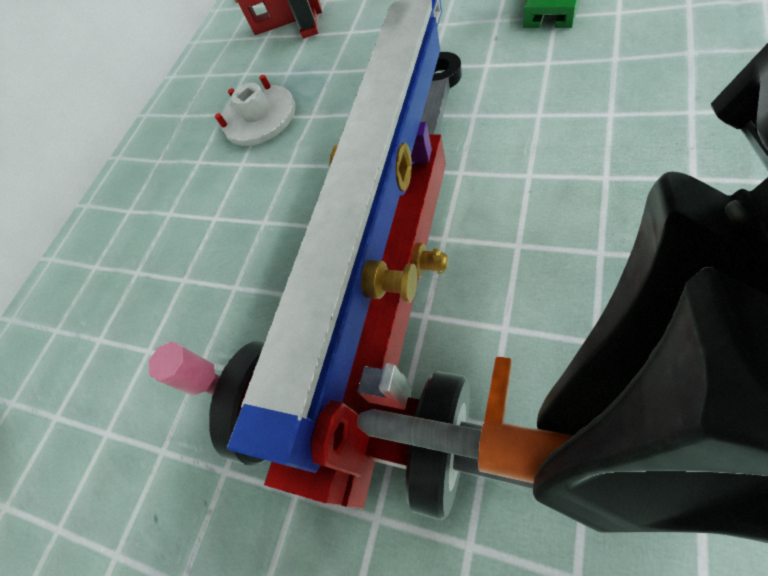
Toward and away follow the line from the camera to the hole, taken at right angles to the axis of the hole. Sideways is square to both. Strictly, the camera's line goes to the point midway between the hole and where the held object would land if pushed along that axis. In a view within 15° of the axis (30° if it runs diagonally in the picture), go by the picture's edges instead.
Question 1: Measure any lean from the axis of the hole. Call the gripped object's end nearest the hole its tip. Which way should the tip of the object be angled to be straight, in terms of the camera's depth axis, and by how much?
Toward the camera, 2°
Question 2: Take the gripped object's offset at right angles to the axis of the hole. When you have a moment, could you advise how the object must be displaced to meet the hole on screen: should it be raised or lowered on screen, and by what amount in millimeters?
Lowered, 5.9 mm
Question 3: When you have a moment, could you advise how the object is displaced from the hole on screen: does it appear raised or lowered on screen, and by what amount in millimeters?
Raised, 5.9 mm
